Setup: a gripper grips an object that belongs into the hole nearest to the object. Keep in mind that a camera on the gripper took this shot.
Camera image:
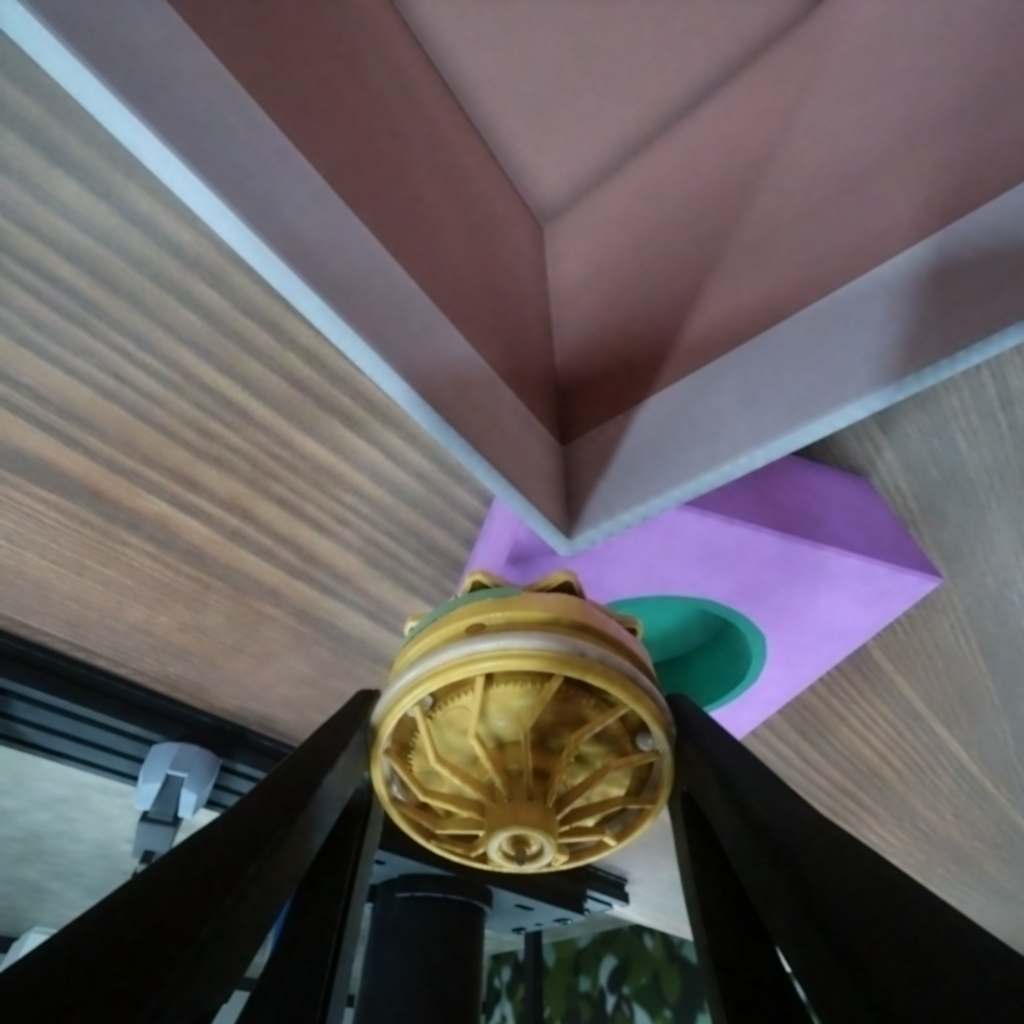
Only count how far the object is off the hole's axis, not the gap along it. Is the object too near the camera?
Yes
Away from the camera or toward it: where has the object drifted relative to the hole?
Toward it
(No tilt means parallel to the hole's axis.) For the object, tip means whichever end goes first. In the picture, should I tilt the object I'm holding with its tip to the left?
No
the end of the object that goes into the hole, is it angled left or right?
left
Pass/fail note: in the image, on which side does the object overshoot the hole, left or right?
Left
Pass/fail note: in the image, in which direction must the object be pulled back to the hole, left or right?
Right
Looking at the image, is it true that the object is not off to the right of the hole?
Yes
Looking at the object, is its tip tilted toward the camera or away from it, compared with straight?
away
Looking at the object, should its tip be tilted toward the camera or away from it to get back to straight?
toward
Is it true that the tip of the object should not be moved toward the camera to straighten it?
No
